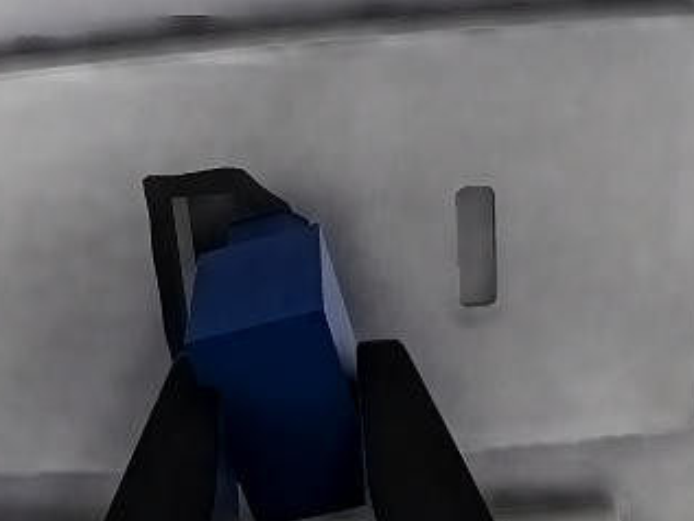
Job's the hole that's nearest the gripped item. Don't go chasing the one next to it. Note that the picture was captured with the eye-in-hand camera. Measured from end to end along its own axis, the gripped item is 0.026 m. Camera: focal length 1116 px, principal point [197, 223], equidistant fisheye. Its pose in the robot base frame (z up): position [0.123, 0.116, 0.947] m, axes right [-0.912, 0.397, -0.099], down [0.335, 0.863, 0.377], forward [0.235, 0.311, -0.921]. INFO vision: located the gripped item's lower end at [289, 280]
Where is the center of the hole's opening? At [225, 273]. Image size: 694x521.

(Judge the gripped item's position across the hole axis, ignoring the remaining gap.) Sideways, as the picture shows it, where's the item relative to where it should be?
Too far right
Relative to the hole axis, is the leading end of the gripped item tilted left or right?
left
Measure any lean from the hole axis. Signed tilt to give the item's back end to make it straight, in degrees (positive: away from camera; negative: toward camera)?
-3.4°
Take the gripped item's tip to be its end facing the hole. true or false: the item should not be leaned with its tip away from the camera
false
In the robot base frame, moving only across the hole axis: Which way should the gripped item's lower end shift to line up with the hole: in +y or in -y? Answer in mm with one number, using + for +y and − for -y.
-2
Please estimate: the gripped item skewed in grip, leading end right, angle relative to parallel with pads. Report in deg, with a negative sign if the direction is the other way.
0.0
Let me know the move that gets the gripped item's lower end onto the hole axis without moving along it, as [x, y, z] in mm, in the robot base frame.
[6.6, -2.2, 0.0]
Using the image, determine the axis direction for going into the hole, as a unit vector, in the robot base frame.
[0.00, 0.00, -1.00]
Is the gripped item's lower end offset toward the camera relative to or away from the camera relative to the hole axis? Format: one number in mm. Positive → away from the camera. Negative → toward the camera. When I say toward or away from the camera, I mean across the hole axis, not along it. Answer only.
-1
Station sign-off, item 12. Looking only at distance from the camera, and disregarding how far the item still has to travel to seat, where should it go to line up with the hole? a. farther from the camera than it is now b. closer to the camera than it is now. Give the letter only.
a
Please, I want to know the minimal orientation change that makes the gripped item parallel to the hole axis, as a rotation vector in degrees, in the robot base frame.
[4, 0, 0]
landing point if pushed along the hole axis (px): [290, 270]
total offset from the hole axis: 7 mm
